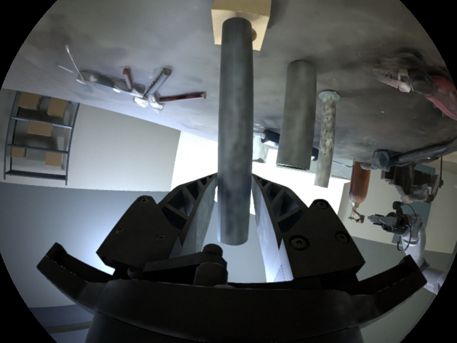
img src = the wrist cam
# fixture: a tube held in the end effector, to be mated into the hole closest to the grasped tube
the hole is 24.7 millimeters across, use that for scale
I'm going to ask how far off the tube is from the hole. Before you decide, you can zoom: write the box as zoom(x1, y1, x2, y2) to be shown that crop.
zoom(150, 0, 330, 180)
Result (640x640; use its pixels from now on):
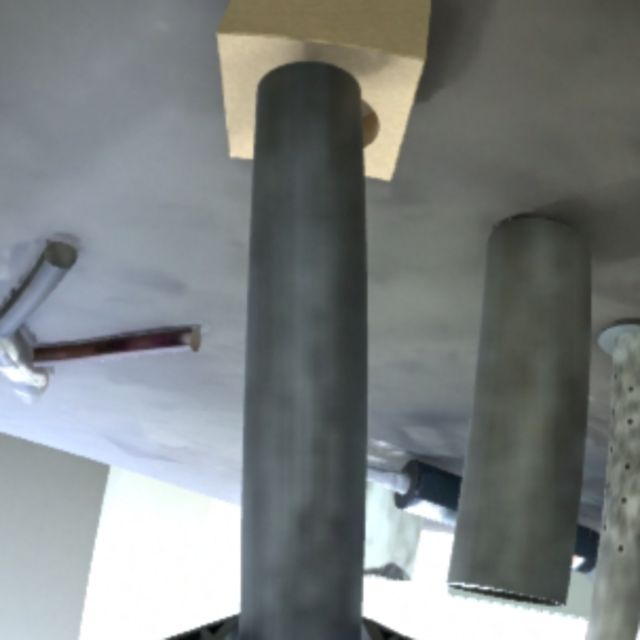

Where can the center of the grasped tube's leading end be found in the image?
[309, 92]

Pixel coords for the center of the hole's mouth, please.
[329, 122]

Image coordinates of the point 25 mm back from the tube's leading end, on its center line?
[308, 180]

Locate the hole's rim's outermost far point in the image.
[321, 151]

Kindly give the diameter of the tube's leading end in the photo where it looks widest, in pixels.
105 px

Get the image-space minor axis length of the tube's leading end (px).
62 px

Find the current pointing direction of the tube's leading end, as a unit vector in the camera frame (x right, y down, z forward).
[0.02, -0.99, -0.14]

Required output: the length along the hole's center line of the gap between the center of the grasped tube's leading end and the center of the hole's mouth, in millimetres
11.4 mm

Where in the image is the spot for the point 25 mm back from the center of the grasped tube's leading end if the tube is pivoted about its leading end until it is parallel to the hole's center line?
[288, 171]

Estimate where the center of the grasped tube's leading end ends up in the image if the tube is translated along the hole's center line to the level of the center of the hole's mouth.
[317, 63]

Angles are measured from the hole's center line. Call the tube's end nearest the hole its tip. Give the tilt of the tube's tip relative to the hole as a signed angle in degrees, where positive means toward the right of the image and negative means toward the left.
-10°

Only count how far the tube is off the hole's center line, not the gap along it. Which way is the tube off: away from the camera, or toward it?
toward

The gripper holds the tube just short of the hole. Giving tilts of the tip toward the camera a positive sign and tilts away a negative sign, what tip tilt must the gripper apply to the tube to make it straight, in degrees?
-5°

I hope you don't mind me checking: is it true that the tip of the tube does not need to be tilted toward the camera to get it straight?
Yes
